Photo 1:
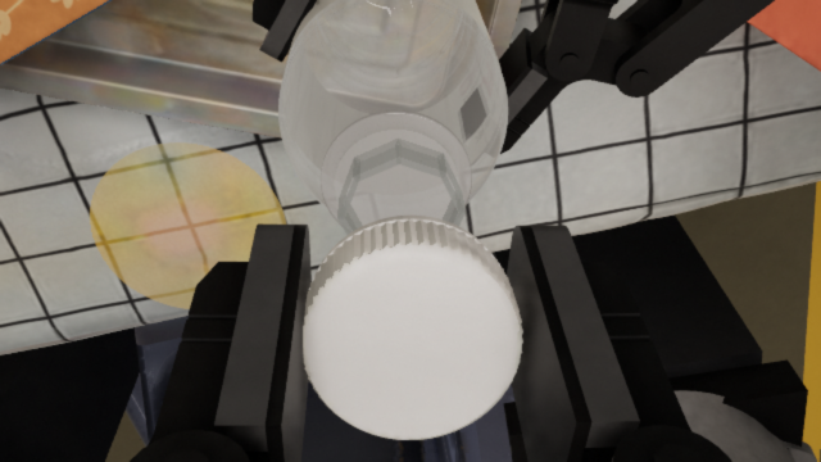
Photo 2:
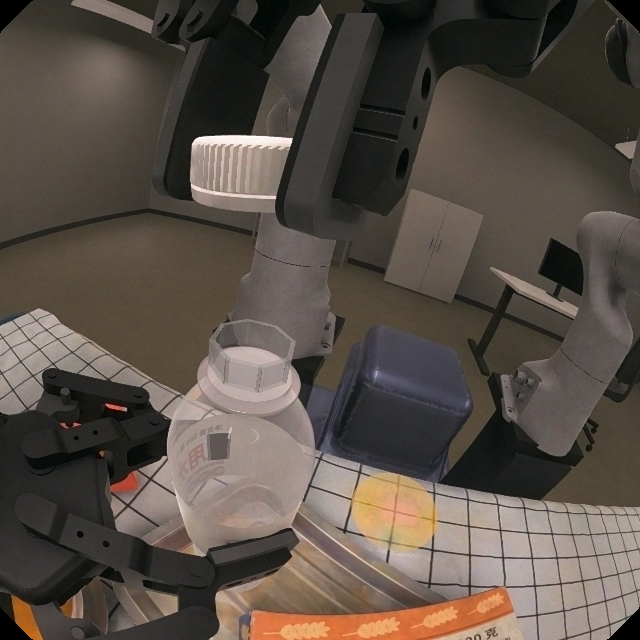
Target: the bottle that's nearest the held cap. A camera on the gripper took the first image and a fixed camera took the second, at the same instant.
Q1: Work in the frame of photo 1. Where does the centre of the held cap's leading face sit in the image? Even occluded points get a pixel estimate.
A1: [409, 309]
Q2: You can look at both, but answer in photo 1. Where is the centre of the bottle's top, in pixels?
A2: [402, 214]
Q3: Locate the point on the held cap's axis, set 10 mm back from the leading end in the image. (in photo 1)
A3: [412, 342]
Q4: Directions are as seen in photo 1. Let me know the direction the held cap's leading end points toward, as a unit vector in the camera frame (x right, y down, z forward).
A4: [-0.05, -0.35, 0.94]
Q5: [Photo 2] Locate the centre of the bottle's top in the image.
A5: [253, 340]
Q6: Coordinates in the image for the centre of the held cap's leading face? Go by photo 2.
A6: [261, 194]
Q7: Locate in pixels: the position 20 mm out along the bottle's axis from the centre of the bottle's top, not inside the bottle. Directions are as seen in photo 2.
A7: [264, 272]
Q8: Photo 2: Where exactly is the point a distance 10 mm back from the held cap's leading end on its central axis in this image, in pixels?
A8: [265, 147]
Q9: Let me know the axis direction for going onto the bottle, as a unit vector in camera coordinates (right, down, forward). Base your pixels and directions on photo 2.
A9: [-0.23, 0.87, 0.44]
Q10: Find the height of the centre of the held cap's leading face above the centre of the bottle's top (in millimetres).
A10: 39.1 mm
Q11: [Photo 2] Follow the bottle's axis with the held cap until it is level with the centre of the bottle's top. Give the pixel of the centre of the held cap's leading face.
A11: [237, 349]
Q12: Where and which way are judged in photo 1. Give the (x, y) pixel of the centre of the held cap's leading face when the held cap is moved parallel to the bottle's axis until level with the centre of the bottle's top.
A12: [402, 184]
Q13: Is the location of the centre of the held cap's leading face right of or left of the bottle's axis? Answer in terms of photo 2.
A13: Left
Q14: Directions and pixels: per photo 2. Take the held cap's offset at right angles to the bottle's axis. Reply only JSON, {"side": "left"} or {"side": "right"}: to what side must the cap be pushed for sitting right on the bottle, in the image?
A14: {"side": "right"}
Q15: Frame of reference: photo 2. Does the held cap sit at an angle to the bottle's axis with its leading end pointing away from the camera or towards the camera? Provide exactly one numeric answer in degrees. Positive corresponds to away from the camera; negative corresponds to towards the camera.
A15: 8
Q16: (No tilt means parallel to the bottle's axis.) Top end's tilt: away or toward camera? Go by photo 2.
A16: toward
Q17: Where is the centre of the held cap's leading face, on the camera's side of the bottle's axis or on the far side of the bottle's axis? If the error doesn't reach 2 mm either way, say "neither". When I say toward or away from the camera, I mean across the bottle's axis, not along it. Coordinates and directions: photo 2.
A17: Camera's side
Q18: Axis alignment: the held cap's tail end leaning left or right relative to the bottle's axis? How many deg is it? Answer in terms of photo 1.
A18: Right, 1°
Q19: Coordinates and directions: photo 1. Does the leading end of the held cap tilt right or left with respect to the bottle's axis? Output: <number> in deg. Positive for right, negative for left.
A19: -1
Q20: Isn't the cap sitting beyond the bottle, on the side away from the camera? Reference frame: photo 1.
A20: No
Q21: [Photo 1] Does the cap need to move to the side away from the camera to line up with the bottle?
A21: Yes
